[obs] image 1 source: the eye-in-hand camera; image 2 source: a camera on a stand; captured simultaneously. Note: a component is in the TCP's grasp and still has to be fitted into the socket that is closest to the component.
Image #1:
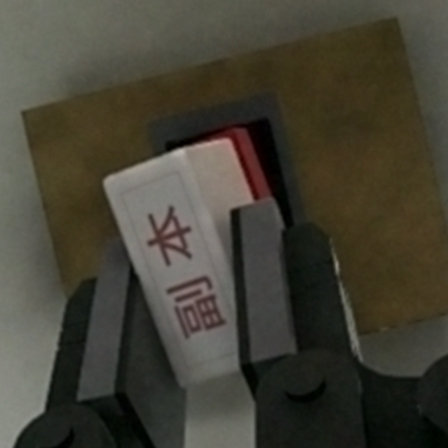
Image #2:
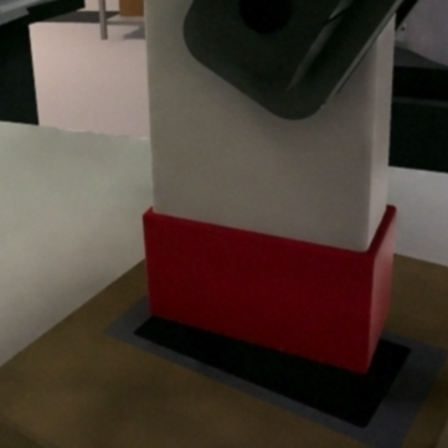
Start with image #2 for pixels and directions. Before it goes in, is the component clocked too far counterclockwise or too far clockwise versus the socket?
counterclockwise
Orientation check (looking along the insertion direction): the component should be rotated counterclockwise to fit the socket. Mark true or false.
False
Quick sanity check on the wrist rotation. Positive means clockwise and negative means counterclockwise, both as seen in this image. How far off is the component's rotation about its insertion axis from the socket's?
-7°
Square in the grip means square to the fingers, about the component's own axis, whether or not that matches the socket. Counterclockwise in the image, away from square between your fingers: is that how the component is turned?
Yes
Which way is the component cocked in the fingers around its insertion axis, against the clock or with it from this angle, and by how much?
Against the clock, 5°
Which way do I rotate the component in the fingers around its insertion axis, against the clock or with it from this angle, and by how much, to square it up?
With the clock, 5°
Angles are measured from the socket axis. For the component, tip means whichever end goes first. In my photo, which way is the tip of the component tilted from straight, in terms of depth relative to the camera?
Away from the camera
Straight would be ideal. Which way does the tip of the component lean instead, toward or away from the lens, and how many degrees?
Away from the lens, 2°
